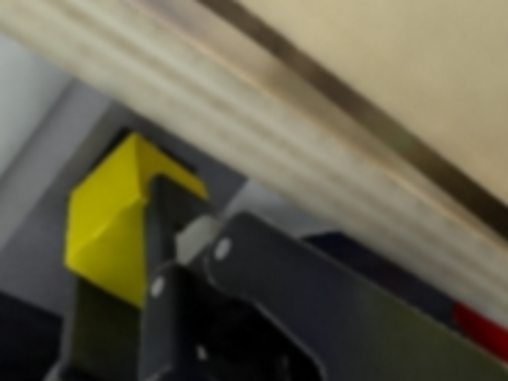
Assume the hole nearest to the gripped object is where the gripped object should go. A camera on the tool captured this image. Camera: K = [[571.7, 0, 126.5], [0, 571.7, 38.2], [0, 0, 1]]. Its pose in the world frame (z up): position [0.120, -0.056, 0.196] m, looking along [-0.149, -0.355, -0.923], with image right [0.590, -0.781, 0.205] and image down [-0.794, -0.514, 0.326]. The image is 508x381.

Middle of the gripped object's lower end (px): [137, 188]
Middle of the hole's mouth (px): [132, 184]
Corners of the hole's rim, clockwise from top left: [123, 124], [198, 168], [141, 239], [65, 200]
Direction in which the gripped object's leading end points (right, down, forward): [-0.04, -0.38, 0.92]
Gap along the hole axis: 6 mm
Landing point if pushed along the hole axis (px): [133, 178]

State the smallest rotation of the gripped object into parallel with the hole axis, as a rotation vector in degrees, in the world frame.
[6, 8, 0]

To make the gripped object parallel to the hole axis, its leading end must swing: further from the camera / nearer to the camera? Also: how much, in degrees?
0°

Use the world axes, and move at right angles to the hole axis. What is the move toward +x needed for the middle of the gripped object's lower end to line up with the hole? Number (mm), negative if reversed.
-2

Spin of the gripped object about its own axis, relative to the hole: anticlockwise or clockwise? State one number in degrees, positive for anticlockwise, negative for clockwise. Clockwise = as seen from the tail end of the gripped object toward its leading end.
-4

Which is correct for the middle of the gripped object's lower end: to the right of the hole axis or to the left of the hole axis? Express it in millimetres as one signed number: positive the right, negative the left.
1

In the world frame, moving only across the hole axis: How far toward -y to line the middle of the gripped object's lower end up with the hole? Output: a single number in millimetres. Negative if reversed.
1

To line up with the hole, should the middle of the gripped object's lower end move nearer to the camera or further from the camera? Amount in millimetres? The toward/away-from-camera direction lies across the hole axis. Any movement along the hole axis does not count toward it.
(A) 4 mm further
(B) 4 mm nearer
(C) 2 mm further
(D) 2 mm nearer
C

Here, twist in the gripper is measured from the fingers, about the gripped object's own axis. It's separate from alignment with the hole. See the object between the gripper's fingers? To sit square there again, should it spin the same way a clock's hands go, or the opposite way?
It should spin the opposite way to a clock's hands, by 5°.

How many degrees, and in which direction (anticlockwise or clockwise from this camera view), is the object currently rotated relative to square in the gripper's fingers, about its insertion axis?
5°, clockwise

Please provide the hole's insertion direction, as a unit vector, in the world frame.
[0.00, 0.00, -1.00]

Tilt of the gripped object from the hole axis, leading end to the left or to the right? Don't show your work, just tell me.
Right
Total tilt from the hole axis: 10°
